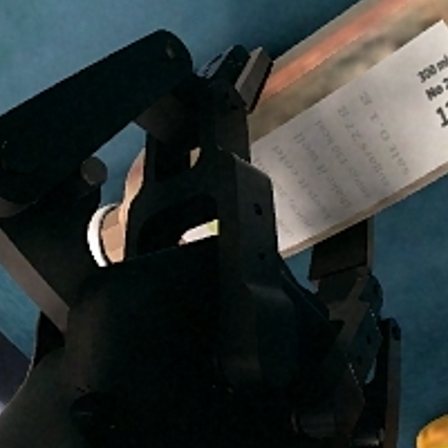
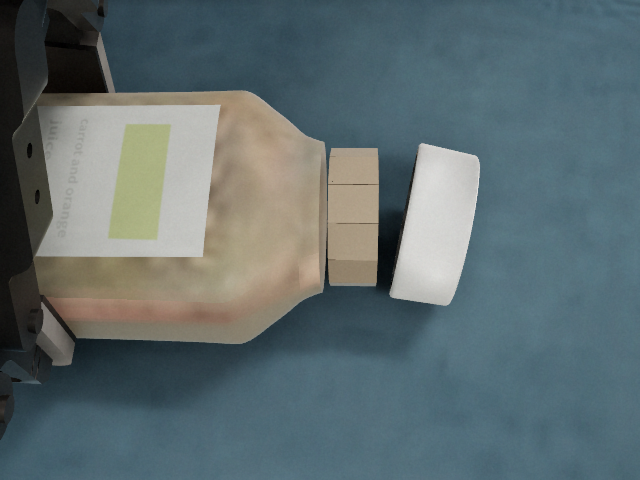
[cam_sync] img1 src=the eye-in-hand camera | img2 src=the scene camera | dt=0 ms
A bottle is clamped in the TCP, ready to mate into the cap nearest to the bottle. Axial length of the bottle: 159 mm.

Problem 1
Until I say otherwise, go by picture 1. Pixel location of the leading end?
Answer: (131, 244)

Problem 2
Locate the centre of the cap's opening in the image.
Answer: (127, 244)

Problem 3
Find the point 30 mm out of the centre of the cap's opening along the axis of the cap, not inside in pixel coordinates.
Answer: (180, 231)

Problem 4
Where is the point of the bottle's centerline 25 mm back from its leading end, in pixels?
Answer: (172, 223)

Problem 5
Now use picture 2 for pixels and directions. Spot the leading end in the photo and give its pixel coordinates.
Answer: (376, 217)

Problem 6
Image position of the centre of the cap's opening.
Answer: (403, 220)

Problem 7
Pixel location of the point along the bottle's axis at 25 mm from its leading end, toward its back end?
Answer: (280, 217)

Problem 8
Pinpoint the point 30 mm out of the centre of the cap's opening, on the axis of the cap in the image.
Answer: (294, 199)

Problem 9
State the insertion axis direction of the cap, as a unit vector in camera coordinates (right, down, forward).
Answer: [0.98, 0.19, -0.09]

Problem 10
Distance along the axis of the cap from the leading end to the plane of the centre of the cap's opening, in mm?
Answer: 7.1 mm

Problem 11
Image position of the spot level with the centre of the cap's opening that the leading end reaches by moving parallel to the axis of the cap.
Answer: (403, 223)

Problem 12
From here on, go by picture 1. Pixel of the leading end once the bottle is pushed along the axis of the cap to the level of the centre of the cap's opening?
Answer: (119, 247)

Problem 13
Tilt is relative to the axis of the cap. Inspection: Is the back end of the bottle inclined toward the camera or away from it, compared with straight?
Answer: The back end is inclined 3.9° toward the camera.

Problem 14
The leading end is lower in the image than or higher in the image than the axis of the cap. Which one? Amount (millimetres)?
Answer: 0.2 mm lower

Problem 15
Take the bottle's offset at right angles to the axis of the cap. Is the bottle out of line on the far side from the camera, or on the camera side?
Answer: On the camera side, 6.2 mm.

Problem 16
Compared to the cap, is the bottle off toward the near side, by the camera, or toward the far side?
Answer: Toward the near side, 6.2 mm.

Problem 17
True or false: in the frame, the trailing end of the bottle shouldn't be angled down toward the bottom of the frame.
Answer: False

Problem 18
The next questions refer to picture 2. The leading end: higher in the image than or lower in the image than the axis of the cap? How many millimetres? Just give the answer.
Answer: 0.7 mm lower

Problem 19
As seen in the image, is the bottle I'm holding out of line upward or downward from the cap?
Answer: downward

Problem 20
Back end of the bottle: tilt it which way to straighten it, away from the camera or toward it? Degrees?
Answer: Away from the camera, 2.5°

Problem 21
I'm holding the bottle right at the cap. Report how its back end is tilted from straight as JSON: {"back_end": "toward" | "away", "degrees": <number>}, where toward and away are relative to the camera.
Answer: {"back_end": "toward", "degrees": 2.5}
